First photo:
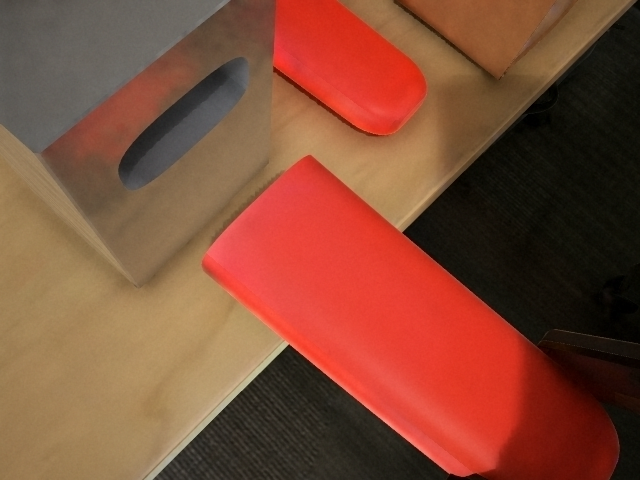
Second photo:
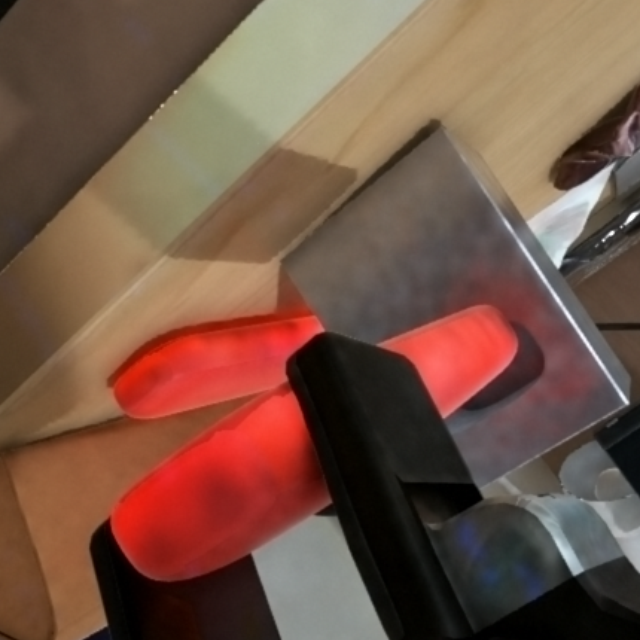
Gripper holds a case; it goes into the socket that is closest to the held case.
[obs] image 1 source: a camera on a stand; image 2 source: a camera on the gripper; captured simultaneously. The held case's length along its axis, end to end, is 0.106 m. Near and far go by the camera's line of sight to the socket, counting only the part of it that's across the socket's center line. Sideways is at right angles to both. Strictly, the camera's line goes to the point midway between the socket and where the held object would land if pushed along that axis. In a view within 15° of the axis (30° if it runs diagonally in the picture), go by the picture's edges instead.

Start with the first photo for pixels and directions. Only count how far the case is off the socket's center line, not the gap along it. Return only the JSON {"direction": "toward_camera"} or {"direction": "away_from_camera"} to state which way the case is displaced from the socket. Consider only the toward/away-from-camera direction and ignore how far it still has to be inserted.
{"direction": "away_from_camera"}
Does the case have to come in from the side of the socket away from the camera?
Yes
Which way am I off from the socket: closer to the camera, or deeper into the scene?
Deeper into the scene.
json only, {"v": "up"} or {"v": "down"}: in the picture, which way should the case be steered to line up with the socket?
{"v": "up"}
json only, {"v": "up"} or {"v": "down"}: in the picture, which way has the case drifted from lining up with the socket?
{"v": "down"}
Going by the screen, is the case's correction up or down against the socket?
The correction is up on the screen.
